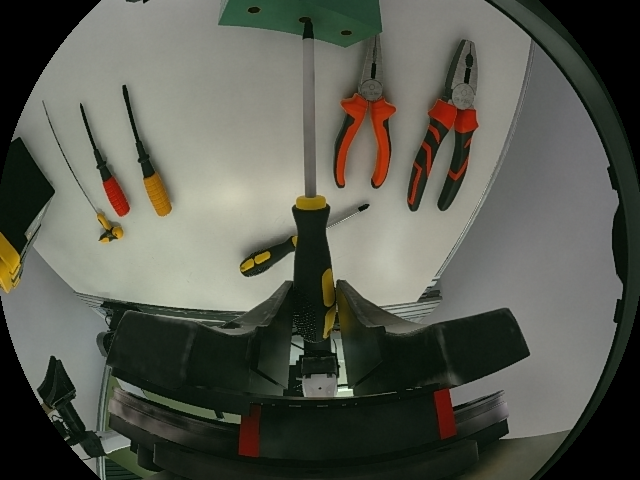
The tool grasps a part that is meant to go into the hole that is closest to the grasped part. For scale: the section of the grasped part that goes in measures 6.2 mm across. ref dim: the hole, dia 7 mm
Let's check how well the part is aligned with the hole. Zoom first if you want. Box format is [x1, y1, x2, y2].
[240, 0, 340, 100]
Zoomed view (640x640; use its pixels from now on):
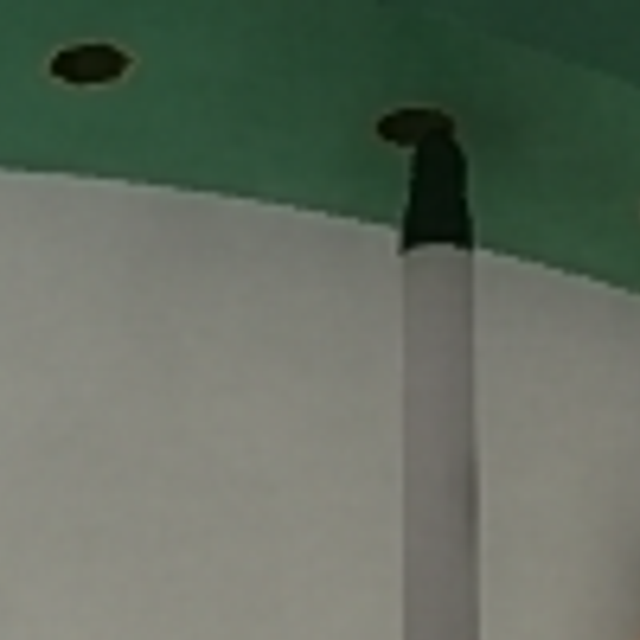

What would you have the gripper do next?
Move the part 2 mm left and 4 mm farther from the camera. Then guide it straight in.

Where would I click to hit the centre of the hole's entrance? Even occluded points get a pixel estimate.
[415, 127]

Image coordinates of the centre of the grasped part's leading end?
[436, 129]

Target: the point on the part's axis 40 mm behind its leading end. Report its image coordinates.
[439, 522]

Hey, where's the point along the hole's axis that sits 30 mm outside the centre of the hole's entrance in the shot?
[418, 400]

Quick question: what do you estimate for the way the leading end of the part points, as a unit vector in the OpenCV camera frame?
[-0.01, -0.92, -0.39]

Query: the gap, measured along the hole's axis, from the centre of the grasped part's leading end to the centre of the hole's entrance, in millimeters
3 mm

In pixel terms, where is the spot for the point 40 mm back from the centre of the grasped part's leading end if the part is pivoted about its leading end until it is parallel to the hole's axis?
[442, 520]

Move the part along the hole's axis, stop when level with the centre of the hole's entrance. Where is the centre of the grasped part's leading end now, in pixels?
[436, 105]
